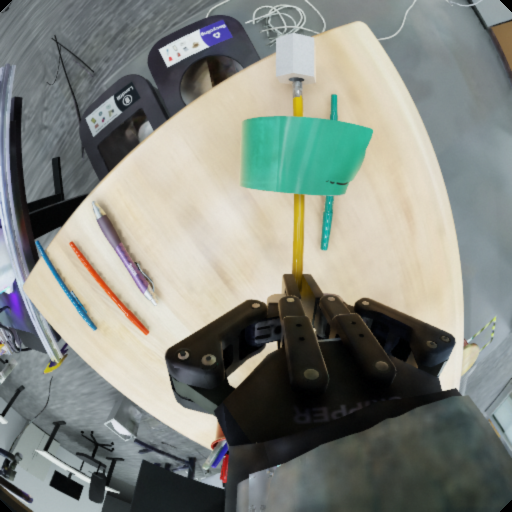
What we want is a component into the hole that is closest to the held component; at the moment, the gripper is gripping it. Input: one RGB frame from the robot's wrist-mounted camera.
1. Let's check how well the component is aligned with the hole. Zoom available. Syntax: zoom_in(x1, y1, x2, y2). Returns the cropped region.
zoom_in(260, 40, 360, 140)
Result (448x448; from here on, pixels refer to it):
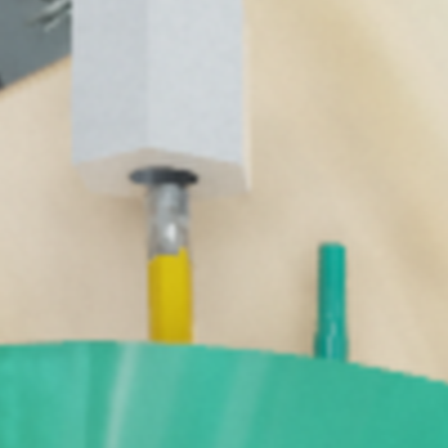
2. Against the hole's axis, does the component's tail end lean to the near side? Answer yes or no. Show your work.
If it were straight, the component would be seen about 72° from end-on
It's seen about 56° from end-on
Its tail end leans 72 - 56 = 16° to the near side, so its leading end points to the far side
Final answer: Yes
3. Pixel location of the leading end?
[167, 195]
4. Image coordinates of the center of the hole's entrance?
[162, 177]
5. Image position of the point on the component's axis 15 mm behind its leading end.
[170, 265]
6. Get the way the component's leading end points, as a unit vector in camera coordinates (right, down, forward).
[0.02, -0.99, -0.11]
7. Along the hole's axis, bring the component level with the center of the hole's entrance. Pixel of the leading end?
[167, 177]
